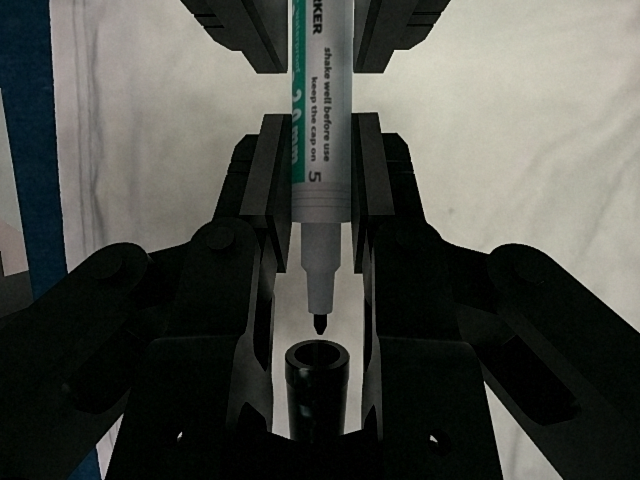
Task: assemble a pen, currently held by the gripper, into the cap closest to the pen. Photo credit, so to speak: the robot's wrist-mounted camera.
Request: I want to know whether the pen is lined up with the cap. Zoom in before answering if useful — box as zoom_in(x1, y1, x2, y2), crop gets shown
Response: zoom_in(220, 230, 400, 410)
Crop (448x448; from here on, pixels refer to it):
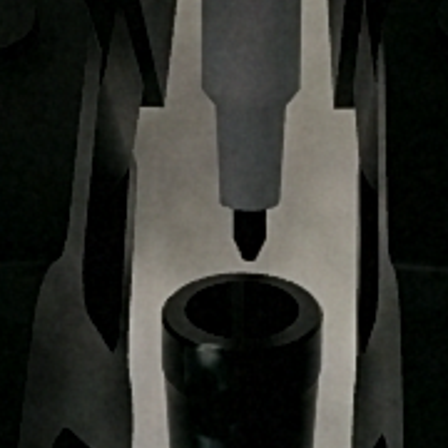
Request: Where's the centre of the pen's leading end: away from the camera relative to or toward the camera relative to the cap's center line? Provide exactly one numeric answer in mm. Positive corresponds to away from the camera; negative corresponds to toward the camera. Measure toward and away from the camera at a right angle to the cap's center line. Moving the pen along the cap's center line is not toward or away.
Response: +9.7
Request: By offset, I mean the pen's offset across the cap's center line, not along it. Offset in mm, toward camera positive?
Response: -9.7 mm
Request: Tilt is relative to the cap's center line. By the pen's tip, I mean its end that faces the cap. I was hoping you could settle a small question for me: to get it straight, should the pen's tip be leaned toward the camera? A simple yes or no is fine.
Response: No
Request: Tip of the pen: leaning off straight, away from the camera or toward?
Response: Toward
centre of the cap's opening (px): (242, 308)
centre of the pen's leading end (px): (249, 259)
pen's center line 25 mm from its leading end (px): (250, 39)
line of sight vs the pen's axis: 71 degrees
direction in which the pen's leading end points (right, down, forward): [-0.01, 1.00, 0.05]
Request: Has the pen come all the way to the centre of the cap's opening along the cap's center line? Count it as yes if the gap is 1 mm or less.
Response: yes
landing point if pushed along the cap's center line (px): (249, 264)
